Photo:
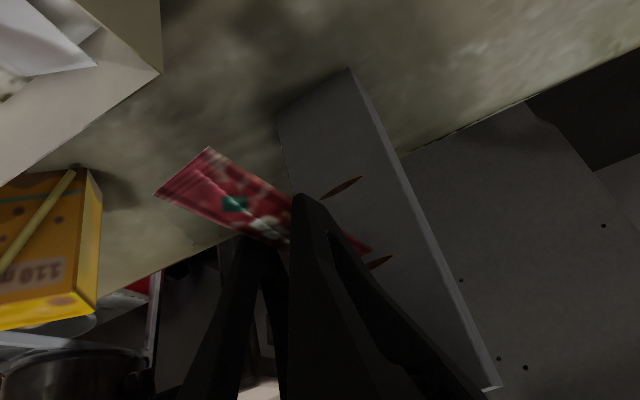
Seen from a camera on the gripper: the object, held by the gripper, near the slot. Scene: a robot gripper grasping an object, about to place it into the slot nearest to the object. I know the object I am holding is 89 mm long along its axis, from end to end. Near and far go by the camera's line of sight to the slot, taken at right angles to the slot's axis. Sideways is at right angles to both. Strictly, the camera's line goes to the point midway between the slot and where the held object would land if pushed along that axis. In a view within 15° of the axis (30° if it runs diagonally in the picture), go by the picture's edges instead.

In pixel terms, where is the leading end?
[351, 261]

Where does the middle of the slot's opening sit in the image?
[366, 267]

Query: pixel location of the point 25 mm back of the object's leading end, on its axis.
[316, 243]

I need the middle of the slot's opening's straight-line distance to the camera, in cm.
17.9 cm

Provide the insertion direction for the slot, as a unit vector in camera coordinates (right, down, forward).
[0.51, 0.36, 0.78]

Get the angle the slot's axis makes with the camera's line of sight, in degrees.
28°

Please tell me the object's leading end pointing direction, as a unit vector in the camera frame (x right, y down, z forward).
[0.58, 0.38, 0.72]

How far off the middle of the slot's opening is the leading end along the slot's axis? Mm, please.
10.1 mm

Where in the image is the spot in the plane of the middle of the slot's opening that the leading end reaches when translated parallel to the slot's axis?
[361, 266]

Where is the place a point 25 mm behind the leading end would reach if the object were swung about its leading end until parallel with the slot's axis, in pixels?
[321, 245]

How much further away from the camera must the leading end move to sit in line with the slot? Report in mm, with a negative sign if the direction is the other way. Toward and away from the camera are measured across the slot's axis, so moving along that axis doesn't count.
-2.6

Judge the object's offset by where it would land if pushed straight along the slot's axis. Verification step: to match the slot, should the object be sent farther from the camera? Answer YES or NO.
NO

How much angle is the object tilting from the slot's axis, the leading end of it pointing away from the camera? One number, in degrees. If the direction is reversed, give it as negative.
-6
